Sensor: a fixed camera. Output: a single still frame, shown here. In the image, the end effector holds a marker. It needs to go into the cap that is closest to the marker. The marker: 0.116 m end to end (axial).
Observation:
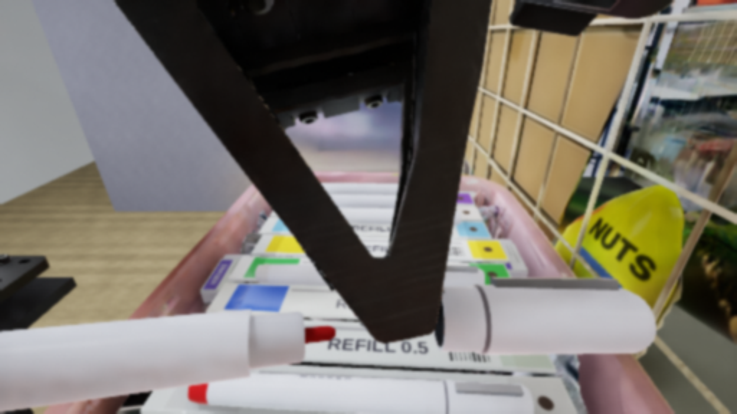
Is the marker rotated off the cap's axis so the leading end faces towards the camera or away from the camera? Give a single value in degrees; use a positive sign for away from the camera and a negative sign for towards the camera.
14
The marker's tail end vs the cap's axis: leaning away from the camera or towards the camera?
towards
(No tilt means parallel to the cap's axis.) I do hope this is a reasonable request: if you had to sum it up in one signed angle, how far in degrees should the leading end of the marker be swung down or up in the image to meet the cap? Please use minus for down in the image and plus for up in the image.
-6°
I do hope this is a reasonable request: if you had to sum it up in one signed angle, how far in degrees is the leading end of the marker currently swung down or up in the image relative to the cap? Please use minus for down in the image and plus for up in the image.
+6°
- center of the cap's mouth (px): (438, 318)
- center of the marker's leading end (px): (336, 332)
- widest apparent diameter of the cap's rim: 57 px
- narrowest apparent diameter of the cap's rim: 11 px
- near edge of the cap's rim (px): (444, 317)
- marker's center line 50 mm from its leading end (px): (64, 363)
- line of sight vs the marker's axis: 81 degrees
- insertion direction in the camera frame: [1.00, 0.01, 0.01]
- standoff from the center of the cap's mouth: 22.0 mm
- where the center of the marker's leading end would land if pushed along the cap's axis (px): (435, 332)
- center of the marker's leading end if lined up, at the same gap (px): (335, 317)
